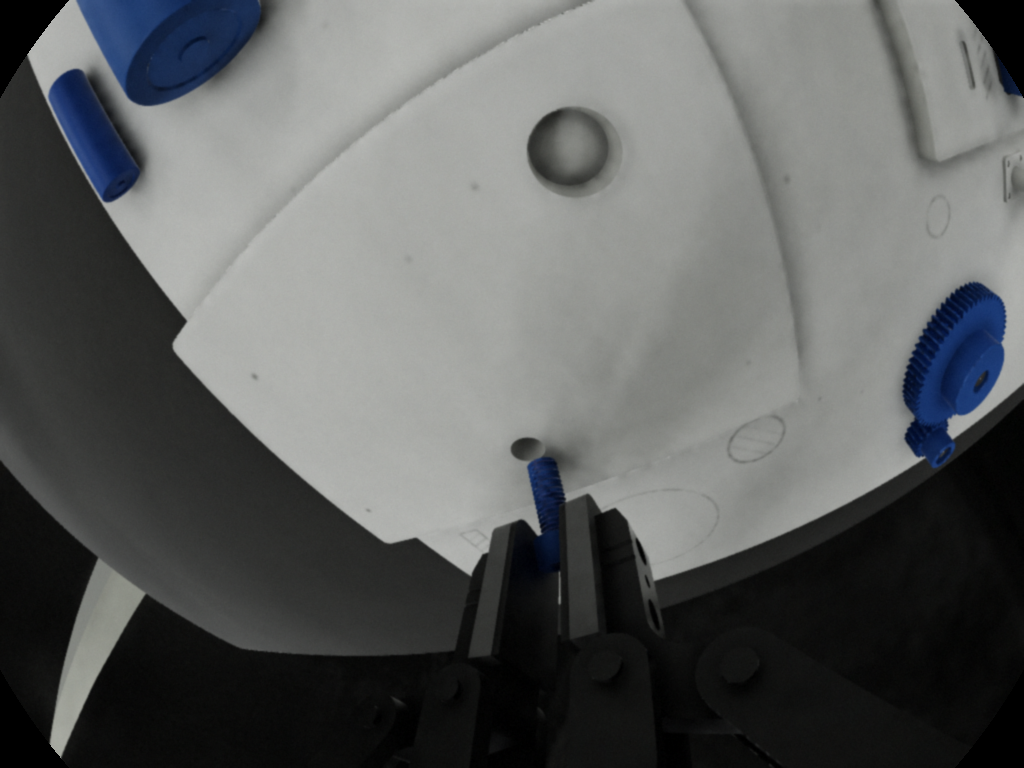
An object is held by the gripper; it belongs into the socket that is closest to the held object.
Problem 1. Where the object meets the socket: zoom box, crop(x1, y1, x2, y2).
crop(460, 380, 650, 570)
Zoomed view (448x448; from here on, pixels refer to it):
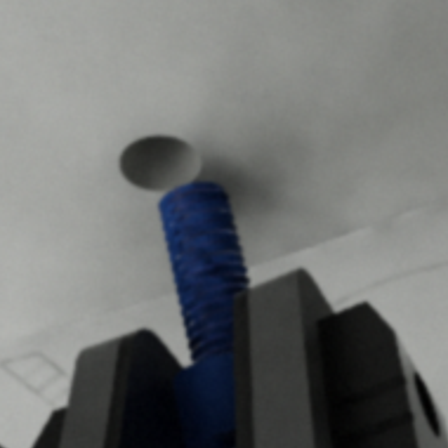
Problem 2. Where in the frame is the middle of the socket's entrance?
(160, 165)
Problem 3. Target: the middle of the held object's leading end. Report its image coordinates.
(193, 199)
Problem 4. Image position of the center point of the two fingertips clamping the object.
(234, 414)
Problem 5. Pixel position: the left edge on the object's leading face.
(157, 205)
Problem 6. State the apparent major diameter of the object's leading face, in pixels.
71
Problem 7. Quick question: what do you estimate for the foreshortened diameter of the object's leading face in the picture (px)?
31
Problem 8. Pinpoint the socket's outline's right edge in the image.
(200, 164)
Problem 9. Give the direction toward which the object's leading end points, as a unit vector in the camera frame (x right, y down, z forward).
[-0.16, -0.77, 0.61]
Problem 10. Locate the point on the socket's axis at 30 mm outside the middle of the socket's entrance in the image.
(155, 397)
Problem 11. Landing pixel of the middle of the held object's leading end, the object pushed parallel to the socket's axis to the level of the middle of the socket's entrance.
(192, 176)
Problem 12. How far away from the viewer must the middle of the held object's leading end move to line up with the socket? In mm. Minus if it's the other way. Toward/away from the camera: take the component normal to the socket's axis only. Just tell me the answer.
-1.9
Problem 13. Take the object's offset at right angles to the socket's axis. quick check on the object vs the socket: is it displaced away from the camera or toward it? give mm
away from the camera, 1.9 mm
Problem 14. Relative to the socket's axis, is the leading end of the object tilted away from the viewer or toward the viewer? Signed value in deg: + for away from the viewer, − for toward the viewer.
-15
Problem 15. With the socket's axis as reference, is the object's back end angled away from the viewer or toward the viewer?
Away
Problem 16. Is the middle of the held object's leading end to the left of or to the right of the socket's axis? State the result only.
Right
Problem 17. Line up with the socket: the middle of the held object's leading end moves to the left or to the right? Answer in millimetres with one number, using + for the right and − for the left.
-3.7
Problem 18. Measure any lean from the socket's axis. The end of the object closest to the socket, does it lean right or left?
It leans left.
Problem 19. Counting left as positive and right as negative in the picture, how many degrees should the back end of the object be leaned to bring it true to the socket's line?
11°
